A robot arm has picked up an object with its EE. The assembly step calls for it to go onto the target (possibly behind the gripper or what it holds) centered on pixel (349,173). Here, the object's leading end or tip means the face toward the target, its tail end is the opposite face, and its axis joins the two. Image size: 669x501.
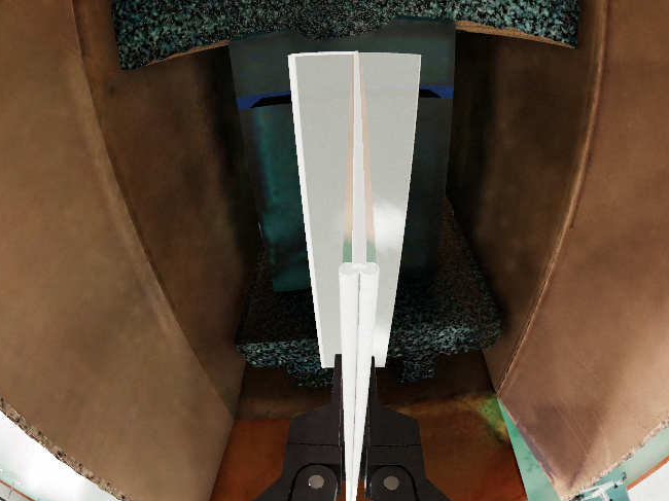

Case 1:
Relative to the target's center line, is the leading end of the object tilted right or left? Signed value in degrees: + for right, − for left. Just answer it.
1
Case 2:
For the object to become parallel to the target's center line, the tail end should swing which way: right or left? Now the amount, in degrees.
Right, 1°
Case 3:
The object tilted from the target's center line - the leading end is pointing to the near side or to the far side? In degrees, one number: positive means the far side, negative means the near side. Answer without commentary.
-7
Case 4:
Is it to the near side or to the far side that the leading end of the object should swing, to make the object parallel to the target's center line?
Far side
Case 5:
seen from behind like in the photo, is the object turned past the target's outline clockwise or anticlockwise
clockwise
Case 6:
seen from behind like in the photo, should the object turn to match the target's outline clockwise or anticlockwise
anticlockwise
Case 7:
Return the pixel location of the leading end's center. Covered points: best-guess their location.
(354, 263)
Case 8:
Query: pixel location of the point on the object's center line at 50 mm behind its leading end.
(356, 347)
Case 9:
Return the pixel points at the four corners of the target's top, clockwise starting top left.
(226, 33), (456, 22), (433, 284), (273, 291)
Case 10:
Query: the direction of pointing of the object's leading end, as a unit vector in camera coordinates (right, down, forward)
[0.01, -0.76, 0.66]
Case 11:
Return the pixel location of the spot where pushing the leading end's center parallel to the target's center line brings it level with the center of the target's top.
(349, 172)
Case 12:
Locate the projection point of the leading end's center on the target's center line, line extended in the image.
(354, 263)
